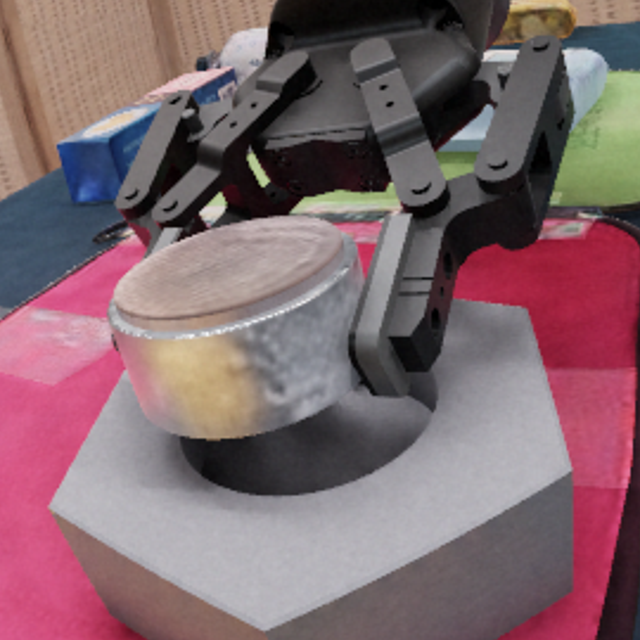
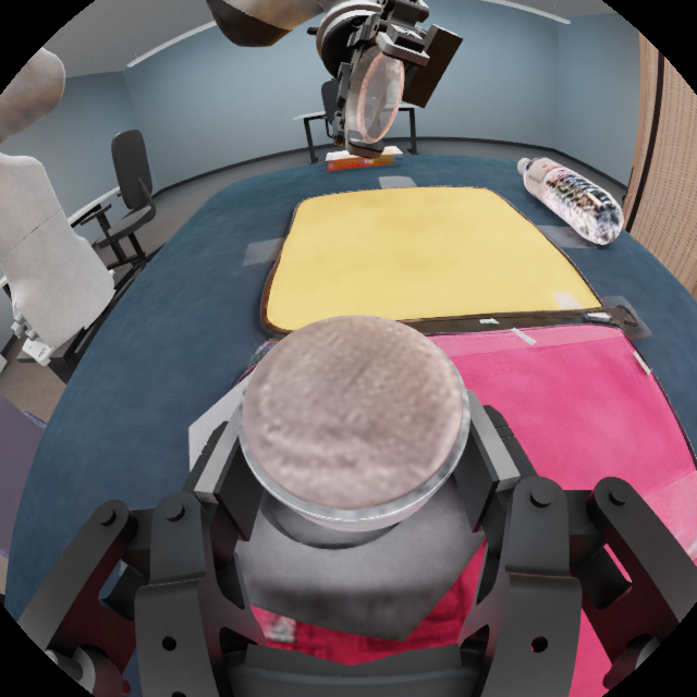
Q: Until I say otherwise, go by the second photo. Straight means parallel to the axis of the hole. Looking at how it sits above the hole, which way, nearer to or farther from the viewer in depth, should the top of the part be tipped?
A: Away from the viewer
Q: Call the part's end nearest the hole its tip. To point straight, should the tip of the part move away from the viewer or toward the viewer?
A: toward
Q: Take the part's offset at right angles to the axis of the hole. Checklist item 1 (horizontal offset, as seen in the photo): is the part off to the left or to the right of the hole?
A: Right
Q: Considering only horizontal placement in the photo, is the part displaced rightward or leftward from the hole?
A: It's displaced rightward.
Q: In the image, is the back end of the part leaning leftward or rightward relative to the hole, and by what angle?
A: Rightward, 2°
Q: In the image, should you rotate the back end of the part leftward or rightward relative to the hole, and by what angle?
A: Leftward, 2°
